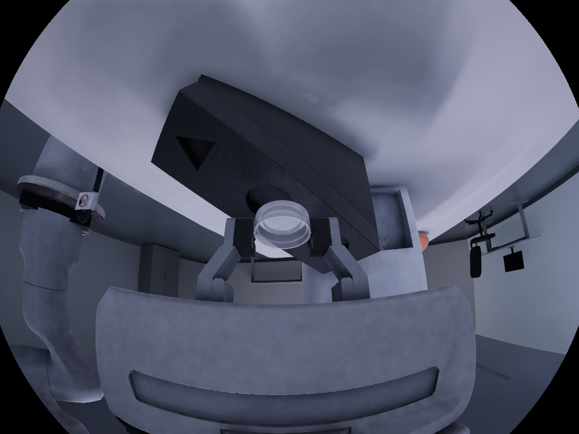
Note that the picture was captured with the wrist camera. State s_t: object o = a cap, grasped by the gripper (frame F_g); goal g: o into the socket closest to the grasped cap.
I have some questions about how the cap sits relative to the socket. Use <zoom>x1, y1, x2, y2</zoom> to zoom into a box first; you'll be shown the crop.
<zoom>210, 110, 370, 270</zoom>
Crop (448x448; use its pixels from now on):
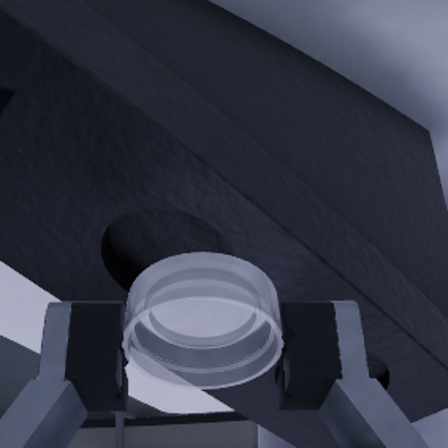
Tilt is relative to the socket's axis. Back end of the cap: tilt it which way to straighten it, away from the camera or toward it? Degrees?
Toward the camera, 2°
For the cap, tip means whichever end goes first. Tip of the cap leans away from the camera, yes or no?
No
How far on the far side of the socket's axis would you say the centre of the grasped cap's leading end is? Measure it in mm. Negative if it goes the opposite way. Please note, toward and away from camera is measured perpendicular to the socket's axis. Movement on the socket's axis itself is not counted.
-7.1
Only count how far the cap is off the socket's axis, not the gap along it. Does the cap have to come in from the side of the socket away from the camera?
No
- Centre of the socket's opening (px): [166, 261]
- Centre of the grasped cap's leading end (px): [202, 301]
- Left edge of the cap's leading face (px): [128, 292]
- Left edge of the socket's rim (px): [100, 243]
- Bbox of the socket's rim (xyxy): [100, 207, 235, 308]
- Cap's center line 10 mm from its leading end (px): [202, 340]
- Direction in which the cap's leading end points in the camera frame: [-0.02, -0.77, 0.63]
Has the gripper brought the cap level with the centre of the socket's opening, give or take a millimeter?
No
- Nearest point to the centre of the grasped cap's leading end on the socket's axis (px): [151, 310]
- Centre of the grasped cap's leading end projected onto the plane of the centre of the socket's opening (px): [214, 251]
